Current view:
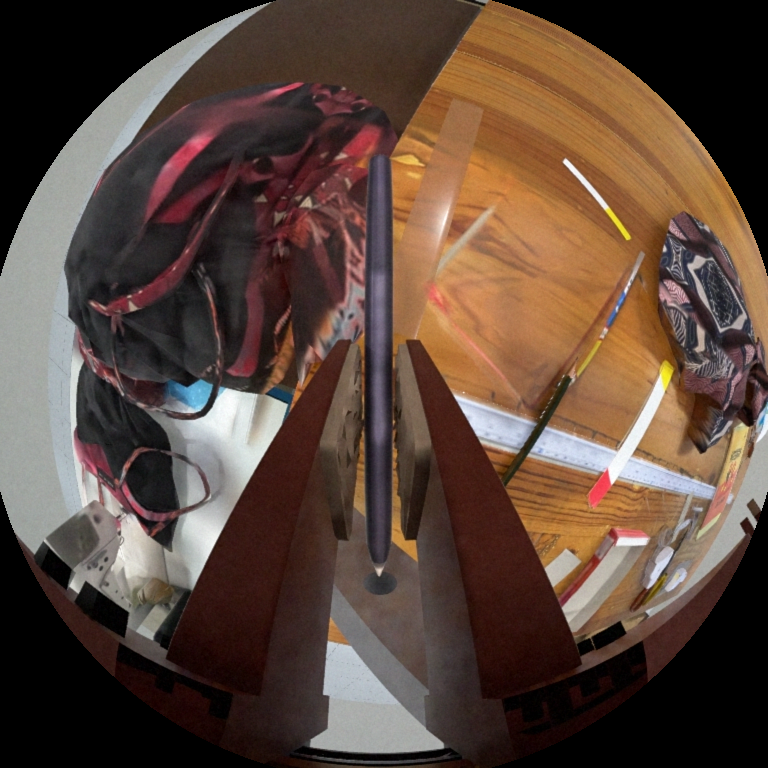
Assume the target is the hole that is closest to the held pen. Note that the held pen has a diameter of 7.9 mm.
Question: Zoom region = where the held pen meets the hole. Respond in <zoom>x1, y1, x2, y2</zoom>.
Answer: <zoom>310, 490, 450, 630</zoom>
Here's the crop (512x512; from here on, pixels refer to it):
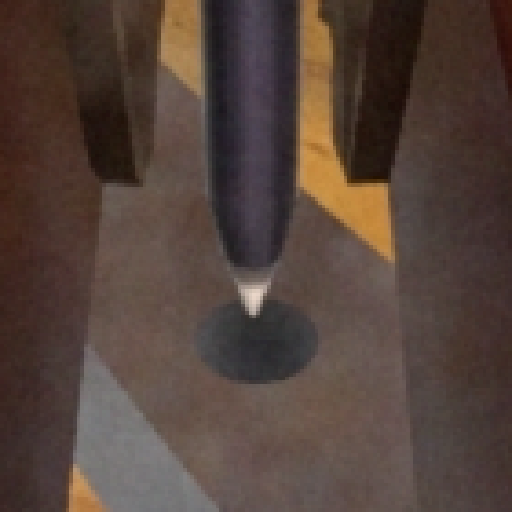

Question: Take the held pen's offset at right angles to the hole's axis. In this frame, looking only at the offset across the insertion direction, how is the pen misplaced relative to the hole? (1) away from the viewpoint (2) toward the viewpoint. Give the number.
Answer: 2

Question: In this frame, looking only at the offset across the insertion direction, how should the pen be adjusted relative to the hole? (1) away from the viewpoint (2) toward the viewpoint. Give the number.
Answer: 1

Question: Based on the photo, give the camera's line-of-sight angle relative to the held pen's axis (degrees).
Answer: 42 degrees

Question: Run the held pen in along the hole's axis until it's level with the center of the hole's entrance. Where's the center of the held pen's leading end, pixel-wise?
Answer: (254, 359)

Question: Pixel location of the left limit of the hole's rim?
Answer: (194, 340)

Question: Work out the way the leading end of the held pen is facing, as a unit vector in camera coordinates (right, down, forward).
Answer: [0.00, 0.99, 0.13]

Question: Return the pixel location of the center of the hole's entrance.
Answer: (257, 339)

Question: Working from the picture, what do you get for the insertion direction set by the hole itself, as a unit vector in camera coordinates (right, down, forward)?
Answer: [0.01, 0.99, 0.15]

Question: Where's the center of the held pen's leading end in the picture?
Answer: (252, 312)

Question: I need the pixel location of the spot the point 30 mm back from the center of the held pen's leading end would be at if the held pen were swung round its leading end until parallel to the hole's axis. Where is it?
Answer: (246, 66)
